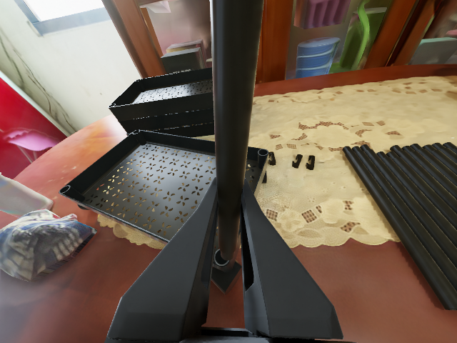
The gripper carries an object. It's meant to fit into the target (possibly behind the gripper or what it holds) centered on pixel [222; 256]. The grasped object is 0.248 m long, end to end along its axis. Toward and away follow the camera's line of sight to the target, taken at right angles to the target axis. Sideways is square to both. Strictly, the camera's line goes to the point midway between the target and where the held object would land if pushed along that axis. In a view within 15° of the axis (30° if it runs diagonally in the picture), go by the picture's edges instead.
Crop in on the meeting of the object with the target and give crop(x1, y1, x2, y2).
crop(180, 190, 280, 290)
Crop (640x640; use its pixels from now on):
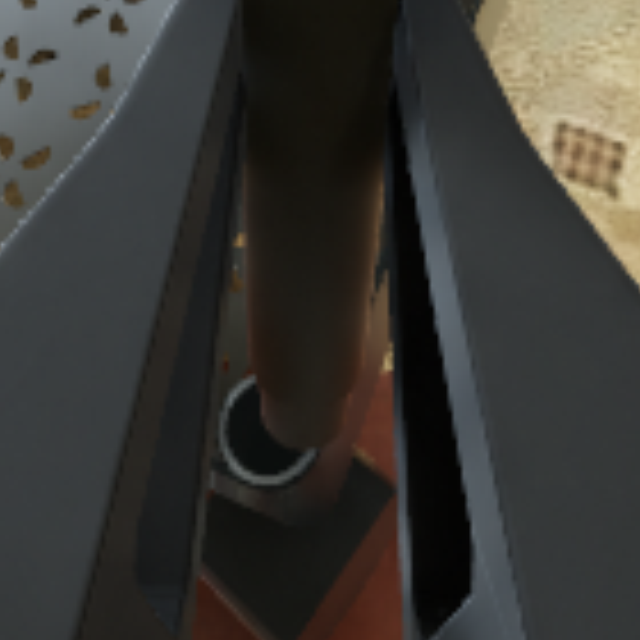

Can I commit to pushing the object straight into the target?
Not yet. Tilt the object's top 12° to the left and 3° nearer to the camera, pivoting on its bottom. Move the object 6 mm to the left and 5 mm further from the camera. Then push it straight in.
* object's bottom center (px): (304, 405)
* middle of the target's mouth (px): (269, 425)
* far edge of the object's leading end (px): (283, 367)
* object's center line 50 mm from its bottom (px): (311, 219)
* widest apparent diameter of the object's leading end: 91 px
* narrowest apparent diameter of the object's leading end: 88 px
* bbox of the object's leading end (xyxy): [260, 362, 348, 452]
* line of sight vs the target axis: 17°
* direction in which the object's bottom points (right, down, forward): [-0.02, 0.78, 0.63]
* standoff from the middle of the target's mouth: 14 mm
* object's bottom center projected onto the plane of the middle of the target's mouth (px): (316, 430)
